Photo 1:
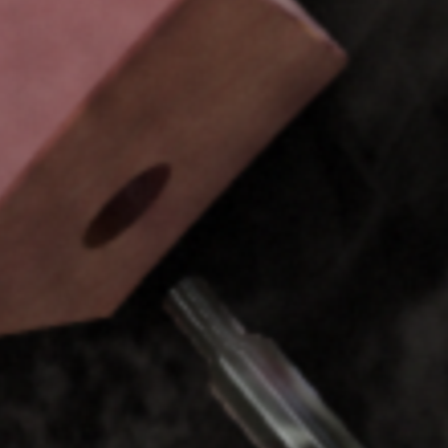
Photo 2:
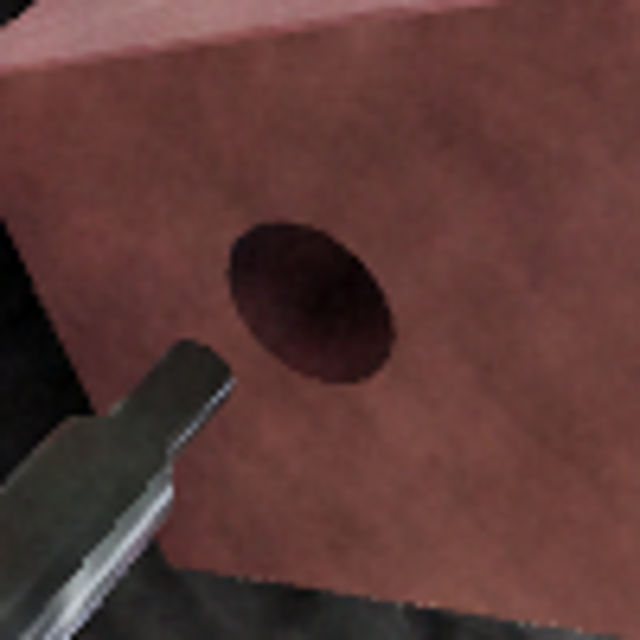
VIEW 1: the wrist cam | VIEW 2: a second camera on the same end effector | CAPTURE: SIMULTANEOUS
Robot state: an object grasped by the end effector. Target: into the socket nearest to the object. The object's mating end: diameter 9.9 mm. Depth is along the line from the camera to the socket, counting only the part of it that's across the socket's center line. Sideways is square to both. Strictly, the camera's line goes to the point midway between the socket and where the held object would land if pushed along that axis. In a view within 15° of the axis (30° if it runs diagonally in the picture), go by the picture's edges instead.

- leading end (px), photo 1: (181, 290)
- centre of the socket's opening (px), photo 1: (127, 206)
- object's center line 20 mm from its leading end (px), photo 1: (275, 406)
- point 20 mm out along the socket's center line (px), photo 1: (226, 315)
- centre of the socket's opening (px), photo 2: (308, 305)
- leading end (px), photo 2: (198, 373)
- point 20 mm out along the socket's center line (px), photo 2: (167, 454)
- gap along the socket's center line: 13.1 mm
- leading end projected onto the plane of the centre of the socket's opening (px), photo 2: (289, 279)
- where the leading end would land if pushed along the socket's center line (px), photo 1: (117, 220)
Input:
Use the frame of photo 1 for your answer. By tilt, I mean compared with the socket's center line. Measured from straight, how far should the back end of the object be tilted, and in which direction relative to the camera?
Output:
6°, away from the camera
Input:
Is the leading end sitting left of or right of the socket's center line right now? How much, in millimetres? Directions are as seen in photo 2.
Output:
left, 2.5 mm
